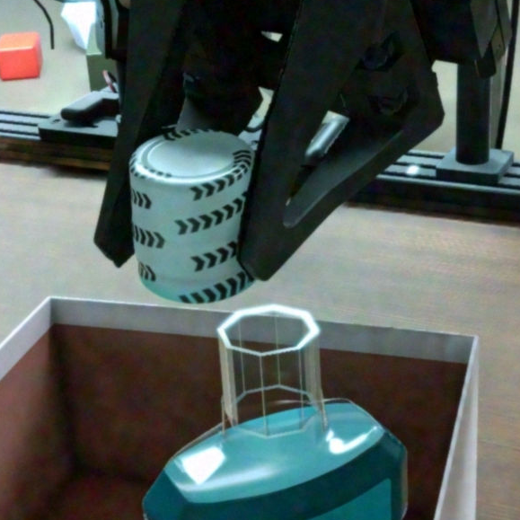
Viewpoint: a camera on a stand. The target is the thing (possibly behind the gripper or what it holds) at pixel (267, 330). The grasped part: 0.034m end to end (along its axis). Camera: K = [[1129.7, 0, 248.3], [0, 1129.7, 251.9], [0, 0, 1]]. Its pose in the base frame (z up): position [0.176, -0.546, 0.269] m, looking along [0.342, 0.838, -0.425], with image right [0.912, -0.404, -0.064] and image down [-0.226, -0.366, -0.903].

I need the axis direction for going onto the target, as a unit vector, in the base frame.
[0.00, 0.00, -1.00]
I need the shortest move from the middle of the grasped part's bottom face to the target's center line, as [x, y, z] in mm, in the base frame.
[13.3, -10.4, 0.0]
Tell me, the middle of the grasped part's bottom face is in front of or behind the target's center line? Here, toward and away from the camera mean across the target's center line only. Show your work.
Leading end at x=201, y=270, target at x=267, y=330
Gap along the axis ≈ 16.5 mm
Pushed straight on, it lands at x=206, y=326
Its miss has a component of 8.9 px away from the viewer
Scale that way ≈ 1.83 px/mm
Offset = 8.9 / 1.83 = 4.9 mm
Final answer: Behind
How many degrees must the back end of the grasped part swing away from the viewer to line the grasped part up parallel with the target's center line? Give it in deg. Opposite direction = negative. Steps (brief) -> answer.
If it were straight, the grasped part would be seen about 64° from end-on
It's seen about 57° from end-on
Its back end leans 64 - 57 = 7° toward the viewer, so its leading end points away from the viewer
Final answer: +7
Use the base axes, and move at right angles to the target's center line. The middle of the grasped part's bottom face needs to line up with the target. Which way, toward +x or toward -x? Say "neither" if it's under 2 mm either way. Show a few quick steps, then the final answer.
Move to the right ≈ 16.2 mm, along [0.93, -0.36, 0.00]
Move away from the viewer ≈ -4.8 mm, along [0.36, 0.93, 0.00]
x: 16.2 × 0.93 + -4.8 × 0.36 = 13.3 mm
Final answer: +x
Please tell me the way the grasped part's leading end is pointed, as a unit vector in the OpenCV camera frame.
[0.04, 0.84, 0.53]
